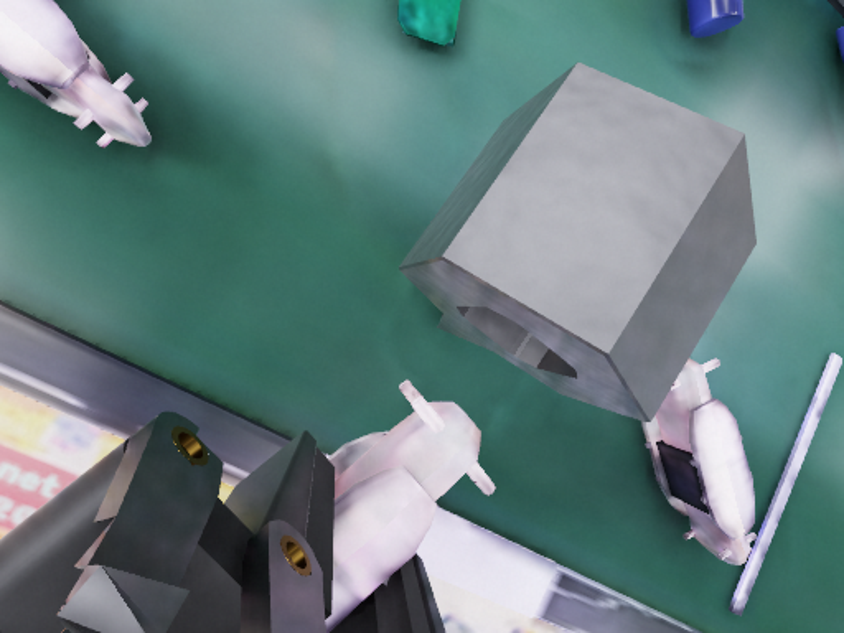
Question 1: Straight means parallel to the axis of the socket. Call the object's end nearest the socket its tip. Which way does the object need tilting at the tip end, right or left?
Left
